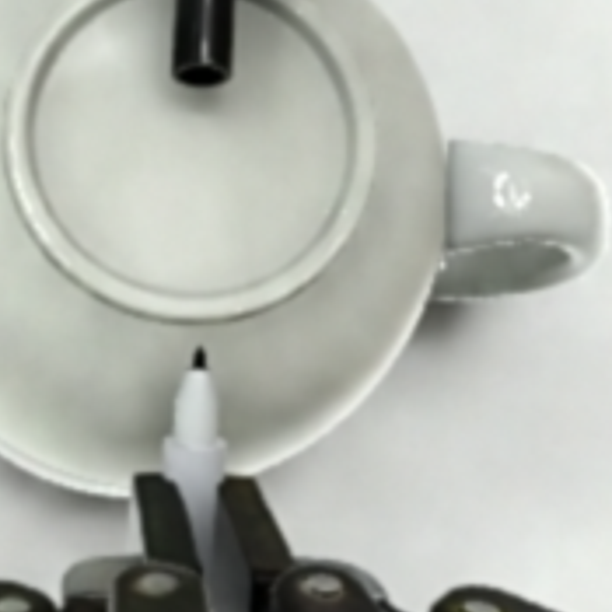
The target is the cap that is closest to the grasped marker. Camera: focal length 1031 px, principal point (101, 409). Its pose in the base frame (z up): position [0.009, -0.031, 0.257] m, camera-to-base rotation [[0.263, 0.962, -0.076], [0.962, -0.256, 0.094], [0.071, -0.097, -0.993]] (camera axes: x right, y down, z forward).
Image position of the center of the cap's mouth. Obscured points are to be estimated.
(201, 75)
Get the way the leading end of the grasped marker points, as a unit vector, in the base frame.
[-0.91, 0.26, 0.33]
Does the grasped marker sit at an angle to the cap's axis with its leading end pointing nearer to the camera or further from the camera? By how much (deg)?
19° nearer
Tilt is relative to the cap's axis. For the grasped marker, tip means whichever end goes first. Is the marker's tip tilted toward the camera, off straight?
Yes.
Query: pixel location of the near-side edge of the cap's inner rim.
(201, 66)
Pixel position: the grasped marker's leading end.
(200, 344)
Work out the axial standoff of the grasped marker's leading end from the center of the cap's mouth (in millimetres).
44.2
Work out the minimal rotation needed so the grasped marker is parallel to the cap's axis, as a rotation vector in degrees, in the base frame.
[-6, -18, -3]
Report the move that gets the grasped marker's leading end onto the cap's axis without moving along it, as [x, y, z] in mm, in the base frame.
[-0.6, -1.9, 0.0]
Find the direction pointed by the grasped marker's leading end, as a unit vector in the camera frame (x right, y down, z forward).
[0.03, -0.97, -0.23]
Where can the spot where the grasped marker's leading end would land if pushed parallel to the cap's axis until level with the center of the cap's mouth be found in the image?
(213, 76)
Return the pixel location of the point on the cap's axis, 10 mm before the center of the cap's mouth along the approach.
(198, 135)
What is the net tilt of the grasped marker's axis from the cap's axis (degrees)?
19
